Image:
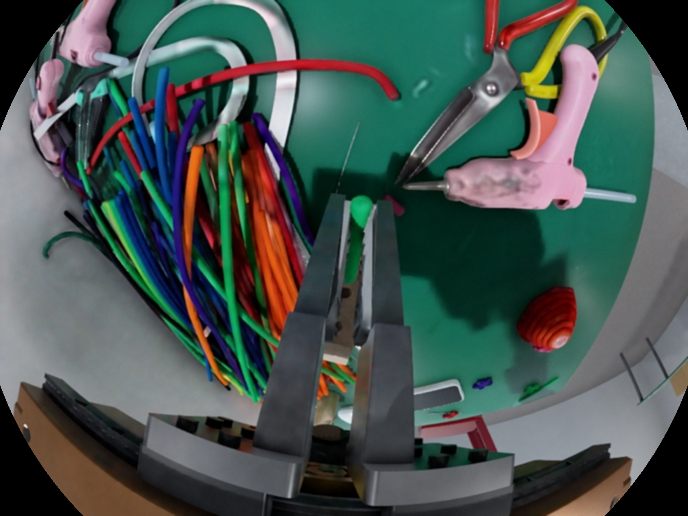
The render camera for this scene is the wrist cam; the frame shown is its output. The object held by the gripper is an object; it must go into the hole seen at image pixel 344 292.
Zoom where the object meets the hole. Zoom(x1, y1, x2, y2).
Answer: zoom(280, 210, 440, 370)
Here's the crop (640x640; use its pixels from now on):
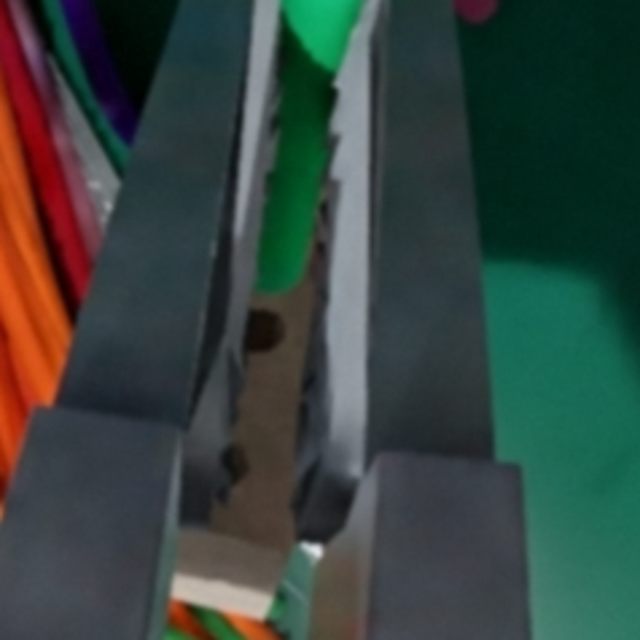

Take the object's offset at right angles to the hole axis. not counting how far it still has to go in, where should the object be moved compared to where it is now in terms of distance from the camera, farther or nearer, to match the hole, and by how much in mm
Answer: farther, 9 mm

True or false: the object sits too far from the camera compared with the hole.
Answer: False

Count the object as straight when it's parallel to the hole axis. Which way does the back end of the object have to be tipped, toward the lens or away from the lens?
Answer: Away from the lens
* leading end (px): (272, 275)
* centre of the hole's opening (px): (258, 330)
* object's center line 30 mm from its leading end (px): (304, 94)
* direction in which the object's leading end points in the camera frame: [-0.07, 0.55, 0.83]
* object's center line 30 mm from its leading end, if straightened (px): (313, 71)
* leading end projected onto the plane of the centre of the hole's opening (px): (248, 390)
